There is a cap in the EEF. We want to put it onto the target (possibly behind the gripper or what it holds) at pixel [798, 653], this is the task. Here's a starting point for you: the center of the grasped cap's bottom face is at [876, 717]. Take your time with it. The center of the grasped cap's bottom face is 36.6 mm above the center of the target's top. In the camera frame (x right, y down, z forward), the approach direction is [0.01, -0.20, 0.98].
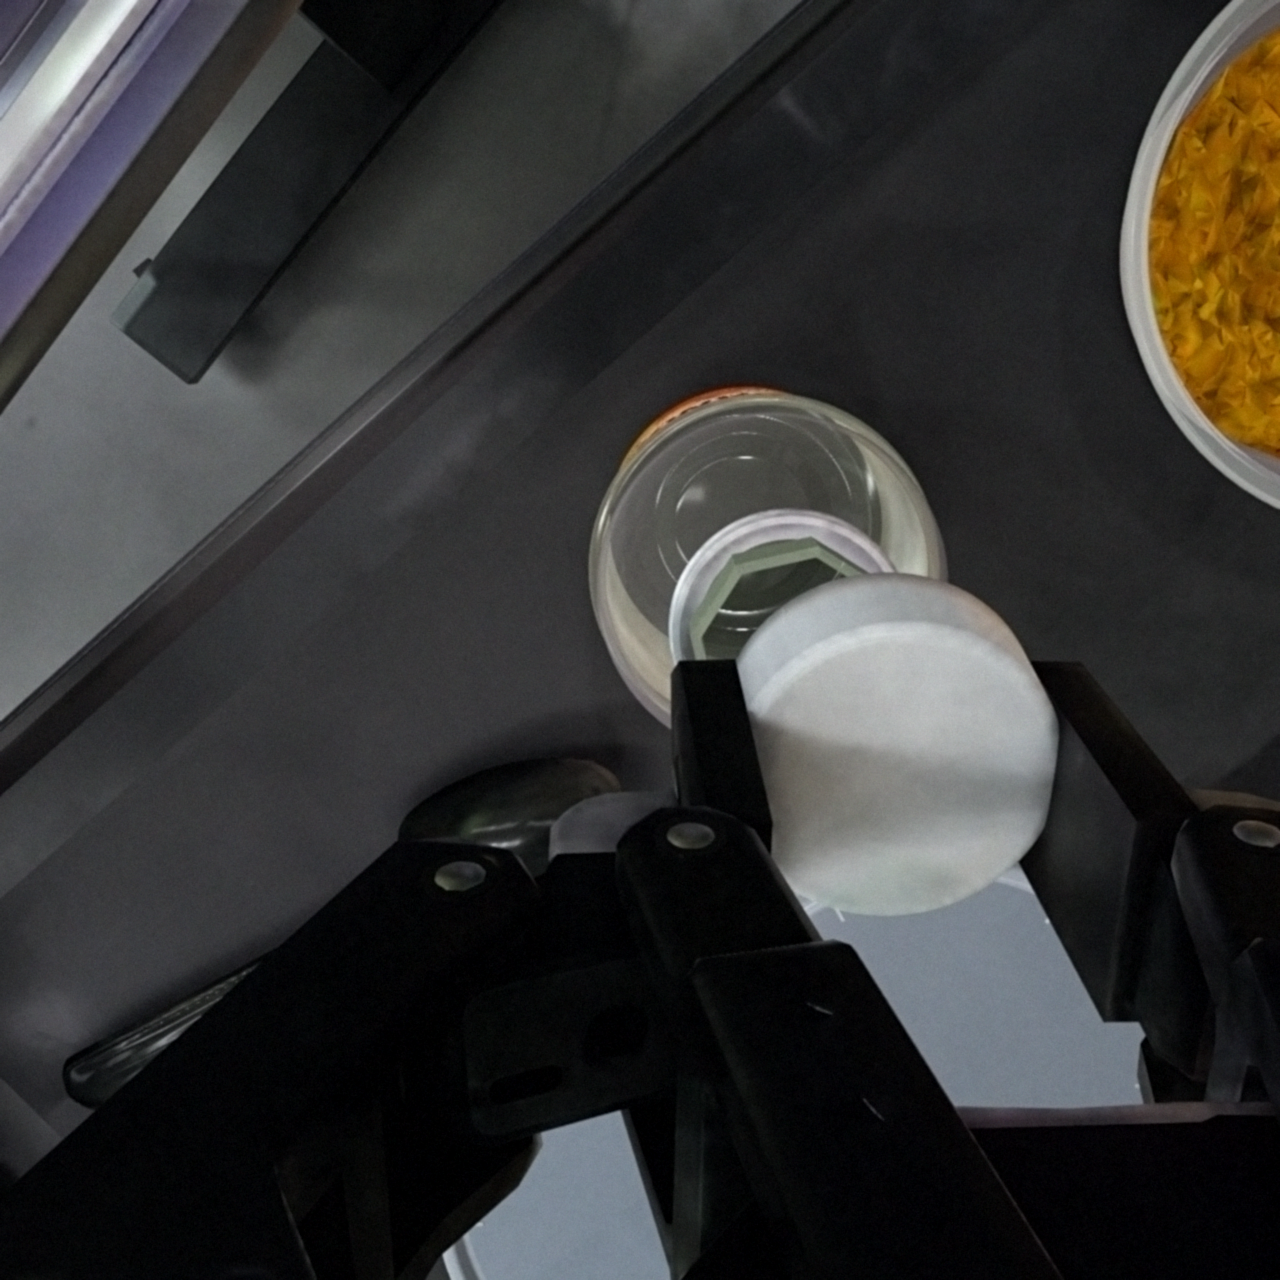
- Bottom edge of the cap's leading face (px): [867, 852]
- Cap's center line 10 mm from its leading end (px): [891, 760]
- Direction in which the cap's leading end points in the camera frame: [-0.01, -0.40, 0.92]
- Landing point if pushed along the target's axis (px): [837, 649]
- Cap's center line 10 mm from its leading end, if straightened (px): [890, 741]

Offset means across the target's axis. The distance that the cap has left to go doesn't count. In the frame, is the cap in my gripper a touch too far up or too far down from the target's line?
up

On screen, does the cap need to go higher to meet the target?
No

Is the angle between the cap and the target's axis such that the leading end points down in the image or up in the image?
Up

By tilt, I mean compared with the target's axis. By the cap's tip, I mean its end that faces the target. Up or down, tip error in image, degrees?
Up 12°
